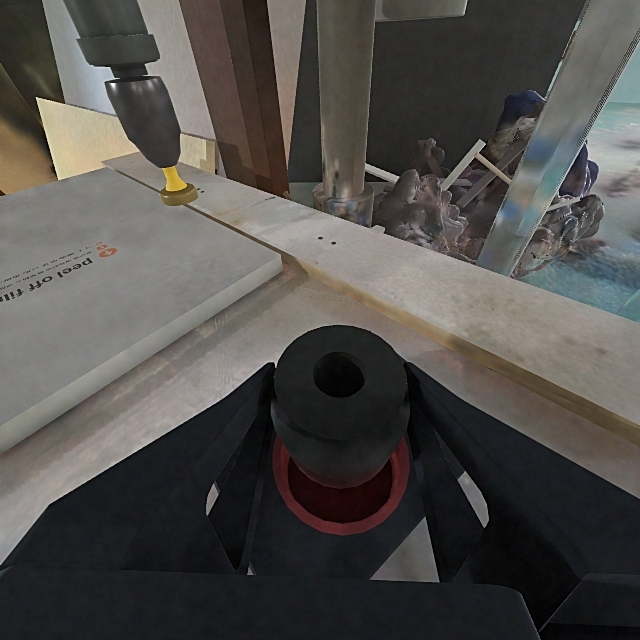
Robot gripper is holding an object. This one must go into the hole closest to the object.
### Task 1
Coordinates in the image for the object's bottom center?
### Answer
(338, 428)
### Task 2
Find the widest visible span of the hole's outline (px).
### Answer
128
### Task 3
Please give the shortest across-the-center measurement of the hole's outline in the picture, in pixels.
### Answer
120
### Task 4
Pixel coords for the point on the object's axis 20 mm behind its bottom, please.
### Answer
(339, 408)
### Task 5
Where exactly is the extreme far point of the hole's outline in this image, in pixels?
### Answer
(340, 395)
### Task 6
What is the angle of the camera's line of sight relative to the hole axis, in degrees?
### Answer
19
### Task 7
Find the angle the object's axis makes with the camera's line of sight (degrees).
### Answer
22
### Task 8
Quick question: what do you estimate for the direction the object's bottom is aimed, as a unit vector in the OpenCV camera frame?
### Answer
[0.05, 0.69, 0.72]
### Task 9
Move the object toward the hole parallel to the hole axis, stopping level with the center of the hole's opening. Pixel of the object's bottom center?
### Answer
(338, 429)
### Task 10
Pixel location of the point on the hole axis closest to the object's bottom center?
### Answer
(339, 449)
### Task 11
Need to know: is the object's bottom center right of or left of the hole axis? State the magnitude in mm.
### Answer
1 mm left
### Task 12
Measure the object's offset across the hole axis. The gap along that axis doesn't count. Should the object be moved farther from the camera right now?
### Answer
No
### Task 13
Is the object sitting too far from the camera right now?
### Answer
Yes
